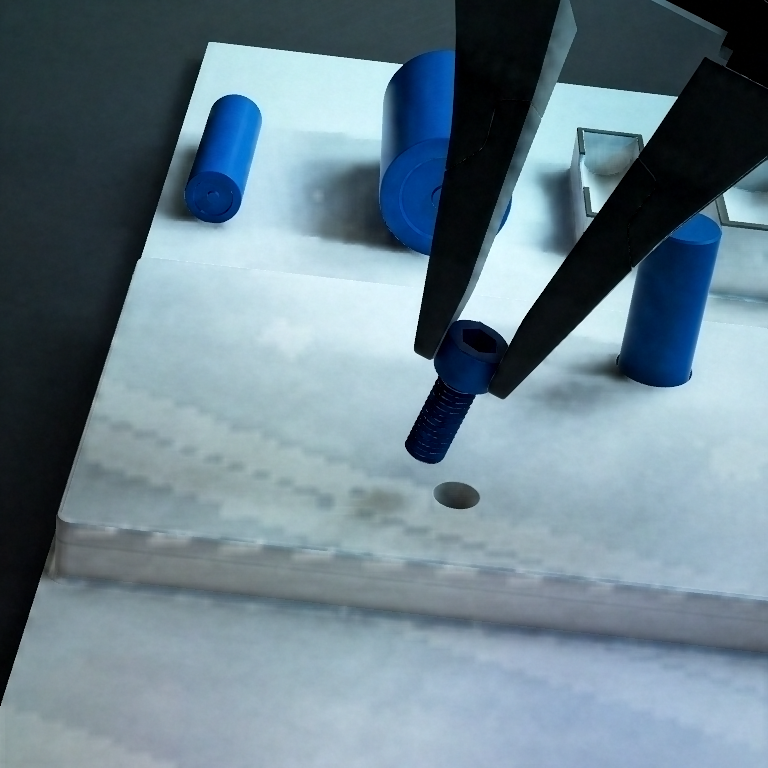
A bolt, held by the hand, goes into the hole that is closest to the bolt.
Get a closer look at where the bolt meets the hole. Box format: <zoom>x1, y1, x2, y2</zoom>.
<zoom>330, 300, 590, 560</zoom>
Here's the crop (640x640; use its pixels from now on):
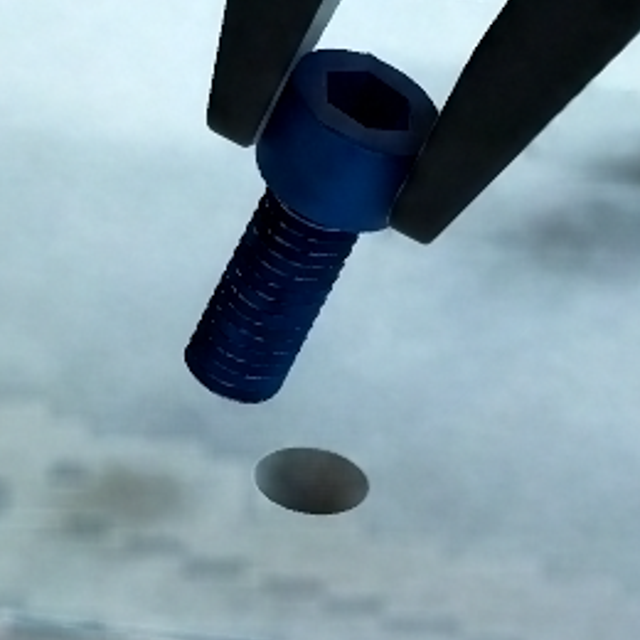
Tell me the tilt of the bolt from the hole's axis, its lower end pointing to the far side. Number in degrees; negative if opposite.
4
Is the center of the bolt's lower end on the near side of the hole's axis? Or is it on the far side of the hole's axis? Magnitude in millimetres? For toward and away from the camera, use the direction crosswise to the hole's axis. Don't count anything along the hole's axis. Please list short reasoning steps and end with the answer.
Lower end at x=230, y=373, hole at x=311, y=479
Gap along the axis ≈ 7.8 mm
Pushed straight in, it lands at x=219, y=453
Its miss has a component of 12.1 px to the far side
Scale that way ≈ 7.1 px/mm
Offset = 12.1 / 7.1 = 1.7 mm
=> far side, 1.7 mm
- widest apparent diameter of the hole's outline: 113 px
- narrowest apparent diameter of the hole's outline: 64 px
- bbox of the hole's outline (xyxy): [255, 447, 366, 512]
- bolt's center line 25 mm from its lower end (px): x=352, y=136
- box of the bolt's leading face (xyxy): [182, 337, 278, 408]
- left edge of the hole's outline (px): x=254, y=471
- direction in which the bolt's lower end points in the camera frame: [-0.36, 0.74, 0.57]
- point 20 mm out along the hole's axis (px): x=344, y=269
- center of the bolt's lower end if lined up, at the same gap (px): x=323, y=399
